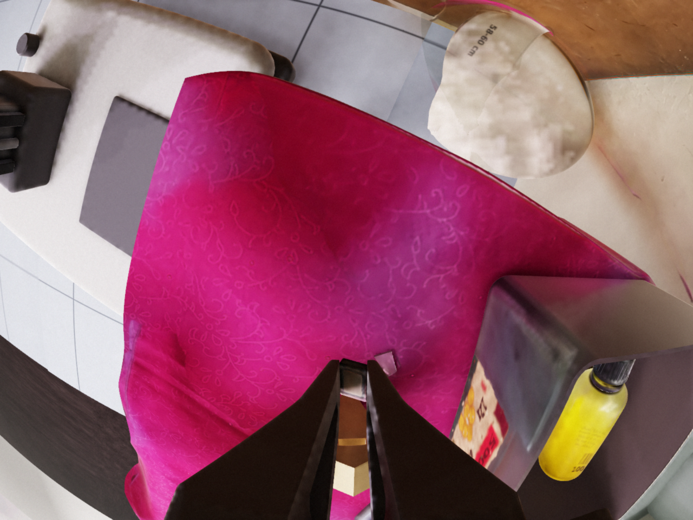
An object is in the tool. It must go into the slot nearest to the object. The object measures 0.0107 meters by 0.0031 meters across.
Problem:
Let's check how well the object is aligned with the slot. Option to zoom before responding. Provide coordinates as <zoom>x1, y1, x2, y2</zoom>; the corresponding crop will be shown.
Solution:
<zoom>260, 330, 420, 490</zoom>
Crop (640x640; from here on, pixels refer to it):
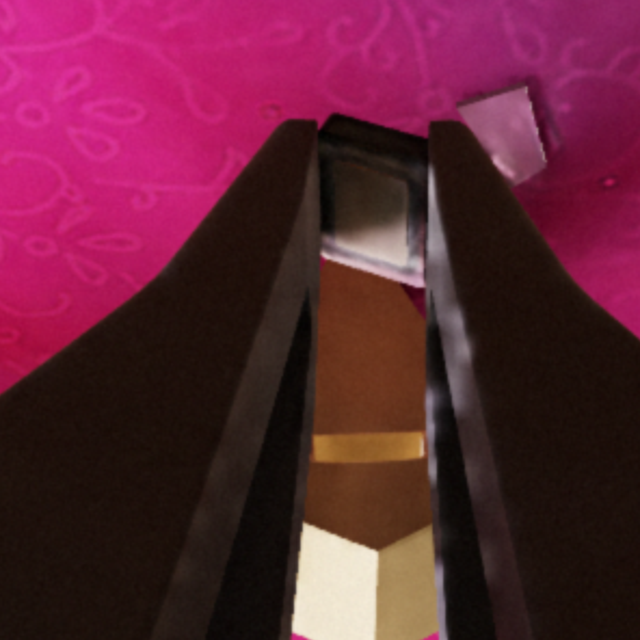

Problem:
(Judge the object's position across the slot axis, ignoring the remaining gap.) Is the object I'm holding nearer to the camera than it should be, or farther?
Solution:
It's nearer than it should be.

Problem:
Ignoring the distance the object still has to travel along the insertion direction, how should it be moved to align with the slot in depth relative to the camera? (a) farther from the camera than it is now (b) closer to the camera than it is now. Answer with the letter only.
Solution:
a

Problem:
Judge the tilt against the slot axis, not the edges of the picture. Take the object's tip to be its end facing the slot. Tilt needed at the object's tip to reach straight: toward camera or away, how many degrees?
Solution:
Toward, 4°

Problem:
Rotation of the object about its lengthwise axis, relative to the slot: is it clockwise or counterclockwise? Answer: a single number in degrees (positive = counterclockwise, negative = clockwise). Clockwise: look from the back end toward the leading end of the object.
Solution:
-28

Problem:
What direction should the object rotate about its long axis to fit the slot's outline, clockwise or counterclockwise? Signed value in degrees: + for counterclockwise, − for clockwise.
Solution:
+28

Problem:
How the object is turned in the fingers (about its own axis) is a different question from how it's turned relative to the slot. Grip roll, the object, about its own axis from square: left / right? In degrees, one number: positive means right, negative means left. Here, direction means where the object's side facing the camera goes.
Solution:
-23

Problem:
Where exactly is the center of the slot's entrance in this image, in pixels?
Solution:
[368, 447]

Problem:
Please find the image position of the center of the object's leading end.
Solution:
[378, 264]

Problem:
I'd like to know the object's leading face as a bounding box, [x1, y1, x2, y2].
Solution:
[318, 237, 438, 291]

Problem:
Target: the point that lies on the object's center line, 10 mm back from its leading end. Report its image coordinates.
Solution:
[377, 186]

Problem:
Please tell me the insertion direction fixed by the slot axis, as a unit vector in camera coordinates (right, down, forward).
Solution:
[0.00, 0.95, 0.32]

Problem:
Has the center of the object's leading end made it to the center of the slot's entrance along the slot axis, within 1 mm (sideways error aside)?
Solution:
No

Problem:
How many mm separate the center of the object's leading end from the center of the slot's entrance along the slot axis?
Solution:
28.6 mm

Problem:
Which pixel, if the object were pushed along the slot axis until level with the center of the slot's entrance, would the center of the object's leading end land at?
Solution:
[373, 460]

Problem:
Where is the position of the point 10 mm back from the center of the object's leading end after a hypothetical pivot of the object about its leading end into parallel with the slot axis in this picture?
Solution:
[379, 180]
